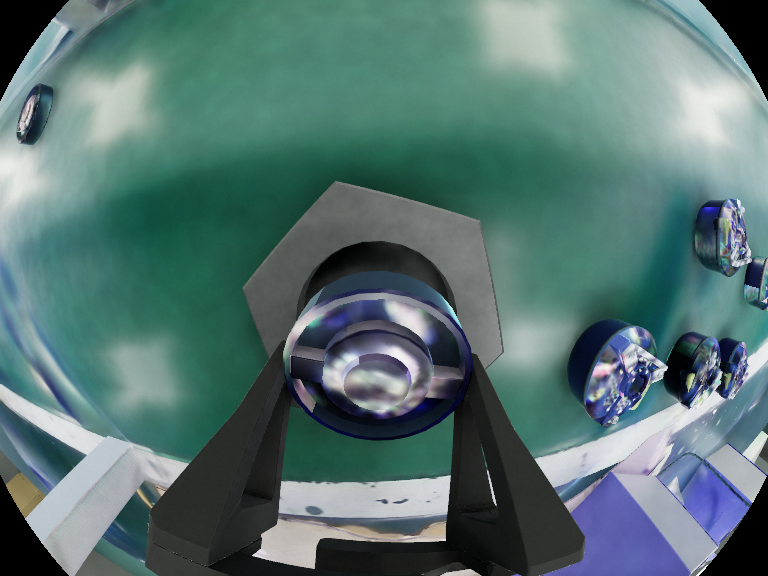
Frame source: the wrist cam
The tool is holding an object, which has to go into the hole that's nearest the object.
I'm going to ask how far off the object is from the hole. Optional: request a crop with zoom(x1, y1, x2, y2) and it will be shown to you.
zoom(170, 110, 500, 440)
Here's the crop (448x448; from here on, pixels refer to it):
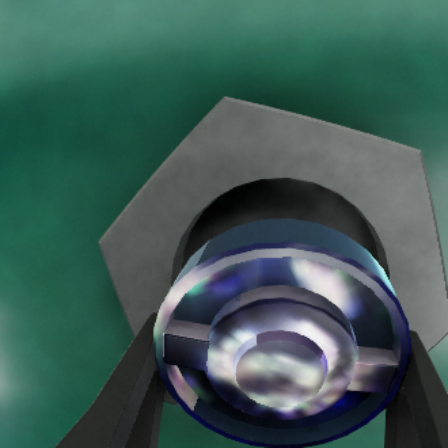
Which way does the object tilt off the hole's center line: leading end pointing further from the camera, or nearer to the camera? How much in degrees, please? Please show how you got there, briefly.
If it were straight, the object would be seen about 24° from end-on
It's seen about 33° from end-on
Its rear end leans 33 - 24 = 9° further from the camera, so its leading end points nearer to the camera
So: nearer, 9 degrees
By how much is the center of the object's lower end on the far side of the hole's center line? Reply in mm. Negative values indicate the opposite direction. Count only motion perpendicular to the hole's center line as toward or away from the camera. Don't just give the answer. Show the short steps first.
Leading end at (282, 325), hole at (280, 290)
Gap along the axis ≈ 10.3 mm
Pushed straight in, it lands at (283, 312)
Its miss has a component of 21.8 px further from the camera
Scale that way ≈ 3.04 px/mm
Offset = 21.8 / 3.04 = 7.2 mm
So: +7.2
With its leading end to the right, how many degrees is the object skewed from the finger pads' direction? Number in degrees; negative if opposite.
0
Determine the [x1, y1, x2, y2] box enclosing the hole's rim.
[171, 178, 389, 385]
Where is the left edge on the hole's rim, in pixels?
(171, 287)
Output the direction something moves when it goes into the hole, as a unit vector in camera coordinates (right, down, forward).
[-0.01, -0.20, 0.98]
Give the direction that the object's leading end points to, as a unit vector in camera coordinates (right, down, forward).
[0.00, -0.36, 0.93]
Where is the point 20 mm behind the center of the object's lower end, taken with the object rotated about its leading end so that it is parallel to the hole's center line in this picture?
(282, 359)
